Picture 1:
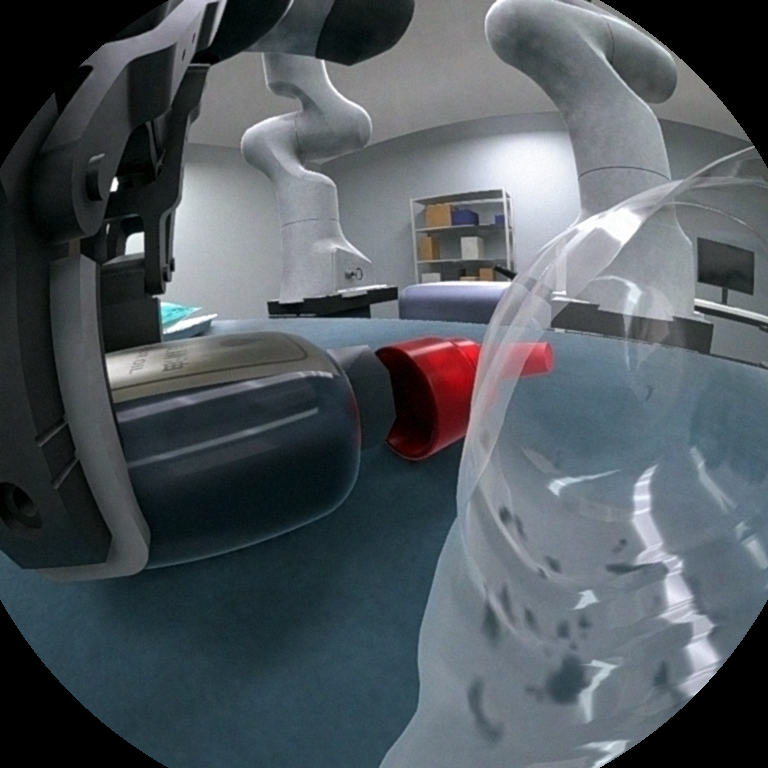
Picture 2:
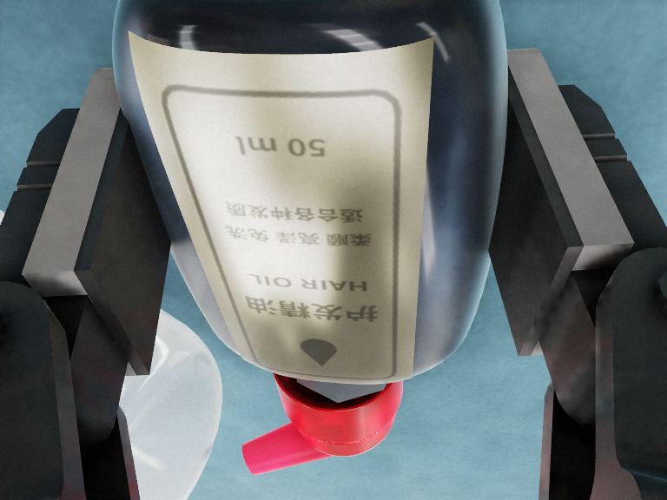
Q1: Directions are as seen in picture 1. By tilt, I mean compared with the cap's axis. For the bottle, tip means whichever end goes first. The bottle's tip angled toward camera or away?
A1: away
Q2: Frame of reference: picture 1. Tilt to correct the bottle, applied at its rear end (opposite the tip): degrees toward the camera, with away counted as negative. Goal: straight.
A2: -2°
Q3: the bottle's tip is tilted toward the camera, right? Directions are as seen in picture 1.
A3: no
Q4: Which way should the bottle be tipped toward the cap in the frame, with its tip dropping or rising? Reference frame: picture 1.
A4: rising
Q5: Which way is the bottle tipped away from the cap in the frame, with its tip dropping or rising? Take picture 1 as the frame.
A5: dropping
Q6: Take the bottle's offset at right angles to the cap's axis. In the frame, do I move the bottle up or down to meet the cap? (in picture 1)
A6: down
